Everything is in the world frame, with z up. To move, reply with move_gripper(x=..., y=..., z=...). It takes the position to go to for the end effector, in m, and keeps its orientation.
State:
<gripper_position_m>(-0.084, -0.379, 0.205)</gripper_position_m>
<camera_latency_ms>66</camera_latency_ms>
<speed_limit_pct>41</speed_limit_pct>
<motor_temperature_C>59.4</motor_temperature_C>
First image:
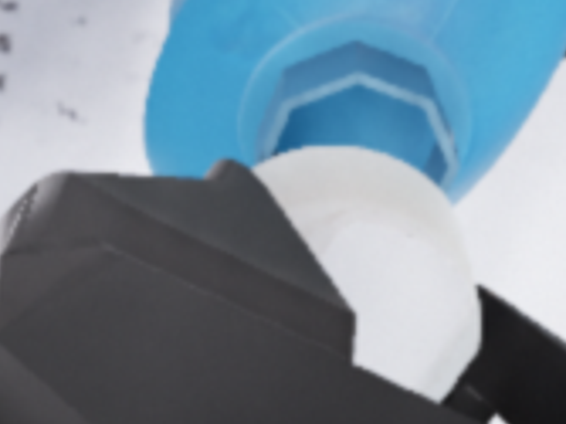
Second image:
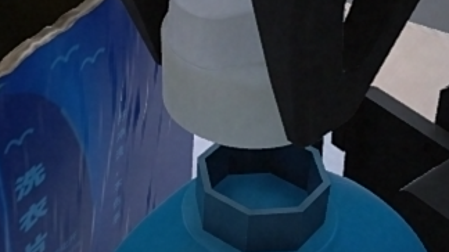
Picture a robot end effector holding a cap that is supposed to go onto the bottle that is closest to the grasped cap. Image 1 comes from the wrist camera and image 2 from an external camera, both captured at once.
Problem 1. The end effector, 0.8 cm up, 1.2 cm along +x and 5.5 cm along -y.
move_gripper(x=-0.072, y=-0.434, z=0.213)

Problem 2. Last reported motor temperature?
59.4 C
